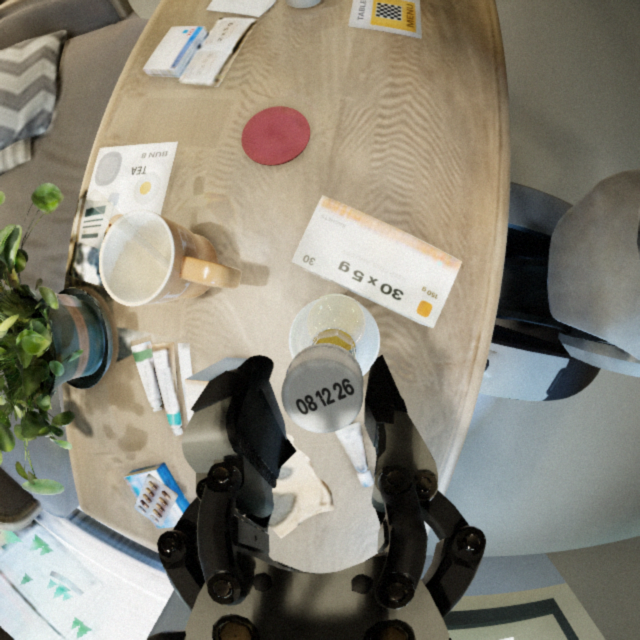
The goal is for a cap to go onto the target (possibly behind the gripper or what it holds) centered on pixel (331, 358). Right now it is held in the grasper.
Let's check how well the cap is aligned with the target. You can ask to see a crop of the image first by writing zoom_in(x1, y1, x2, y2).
zoom_in(250, 260, 390, 400)
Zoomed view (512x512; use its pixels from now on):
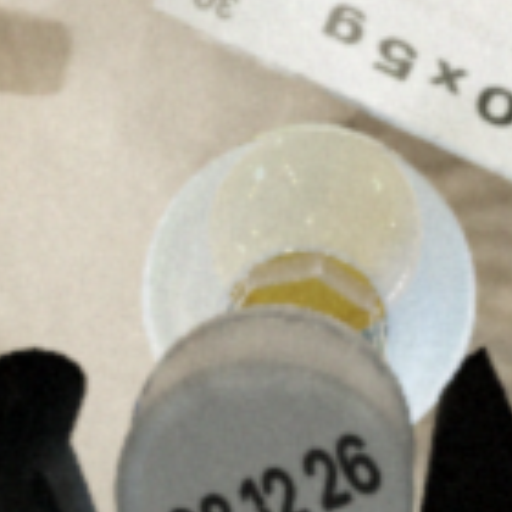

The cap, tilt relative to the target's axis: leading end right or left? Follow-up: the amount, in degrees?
Right, 0.6 deg

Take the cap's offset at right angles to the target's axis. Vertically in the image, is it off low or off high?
Low

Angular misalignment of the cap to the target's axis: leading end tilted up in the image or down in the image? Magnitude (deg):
Up, 4.0 deg

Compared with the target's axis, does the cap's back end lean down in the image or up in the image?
Down
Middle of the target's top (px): (297, 360)
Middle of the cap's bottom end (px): (273, 436)
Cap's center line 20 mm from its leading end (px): (263, 502)
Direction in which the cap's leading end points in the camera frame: [0.07, -0.15, 0.99]
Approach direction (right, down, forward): [0.06, -0.09, 0.99]

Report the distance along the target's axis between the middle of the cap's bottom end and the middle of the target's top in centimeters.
Unclear from nearly end-on: about 2.20 to 4.00 cm. A side view would help.
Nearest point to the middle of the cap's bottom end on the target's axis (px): (291, 414)
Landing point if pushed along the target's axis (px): (283, 378)
